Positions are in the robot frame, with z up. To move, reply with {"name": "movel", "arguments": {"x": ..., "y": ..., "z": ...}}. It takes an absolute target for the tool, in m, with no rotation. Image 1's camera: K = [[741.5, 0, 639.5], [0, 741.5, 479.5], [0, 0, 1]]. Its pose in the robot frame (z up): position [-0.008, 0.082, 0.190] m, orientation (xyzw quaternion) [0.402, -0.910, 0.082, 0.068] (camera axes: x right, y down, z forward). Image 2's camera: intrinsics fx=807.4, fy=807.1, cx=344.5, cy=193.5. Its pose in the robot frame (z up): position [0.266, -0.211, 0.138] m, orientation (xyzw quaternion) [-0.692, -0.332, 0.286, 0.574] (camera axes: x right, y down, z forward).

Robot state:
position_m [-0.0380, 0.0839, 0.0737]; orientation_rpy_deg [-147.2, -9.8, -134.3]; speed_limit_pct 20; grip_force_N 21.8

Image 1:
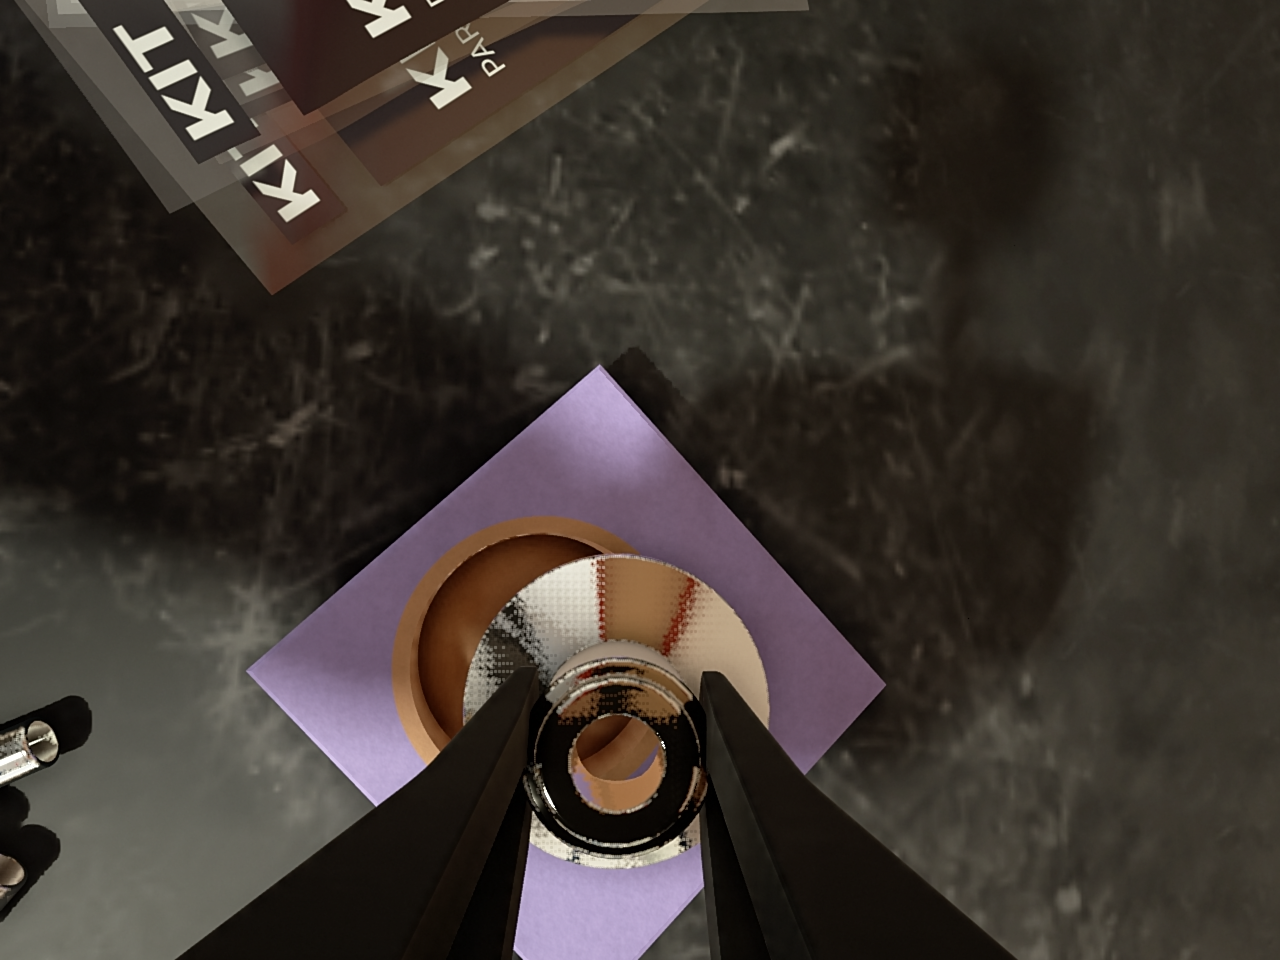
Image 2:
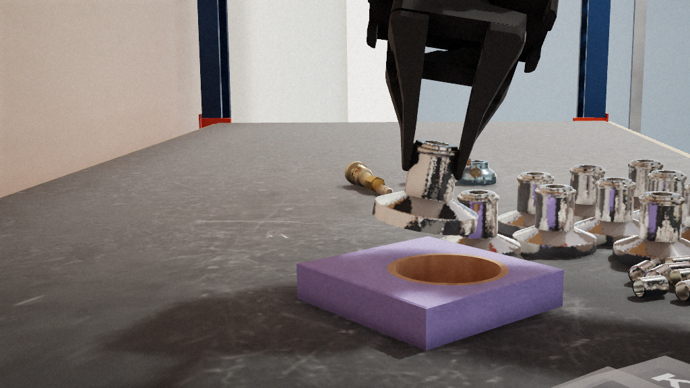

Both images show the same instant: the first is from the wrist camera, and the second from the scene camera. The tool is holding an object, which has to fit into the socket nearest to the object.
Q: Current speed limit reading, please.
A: 20%
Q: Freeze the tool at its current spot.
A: {"name": "movel", "arguments": {"x": -0.0380, "y": 0.0839, "z": 0.0737}}
